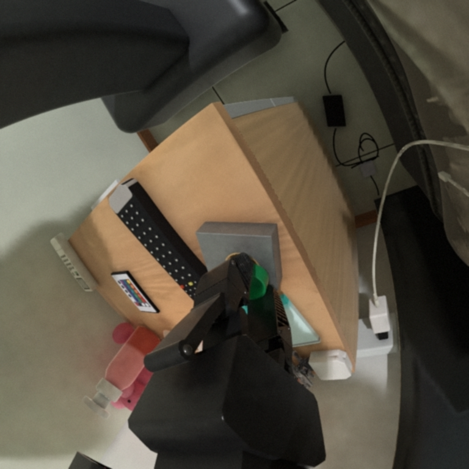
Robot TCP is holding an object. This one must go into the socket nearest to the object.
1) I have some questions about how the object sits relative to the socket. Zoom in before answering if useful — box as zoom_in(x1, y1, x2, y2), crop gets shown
zoom_in(190, 210, 290, 310)
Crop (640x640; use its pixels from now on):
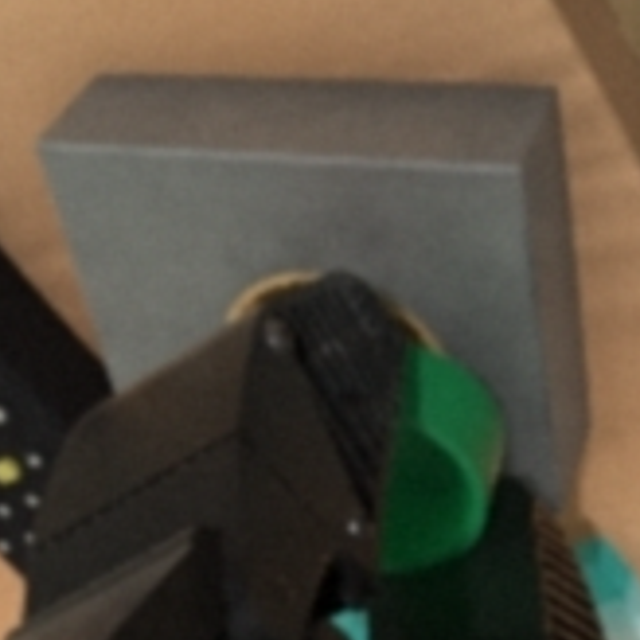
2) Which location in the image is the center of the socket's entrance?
[337, 372]
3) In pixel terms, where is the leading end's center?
[398, 419]
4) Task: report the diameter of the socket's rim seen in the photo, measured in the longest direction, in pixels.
226 px
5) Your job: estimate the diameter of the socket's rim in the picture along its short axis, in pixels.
154 px
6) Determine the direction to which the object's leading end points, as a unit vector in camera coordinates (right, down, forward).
[0.28, -0.50, 0.82]
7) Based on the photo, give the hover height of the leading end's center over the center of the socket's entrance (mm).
5 mm
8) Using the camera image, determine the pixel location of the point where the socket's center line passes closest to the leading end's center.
[326, 393]
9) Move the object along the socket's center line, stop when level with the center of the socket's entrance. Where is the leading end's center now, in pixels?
[409, 397]
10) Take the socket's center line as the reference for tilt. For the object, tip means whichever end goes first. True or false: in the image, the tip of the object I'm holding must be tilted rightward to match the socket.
True
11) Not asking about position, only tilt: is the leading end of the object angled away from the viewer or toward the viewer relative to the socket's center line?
away
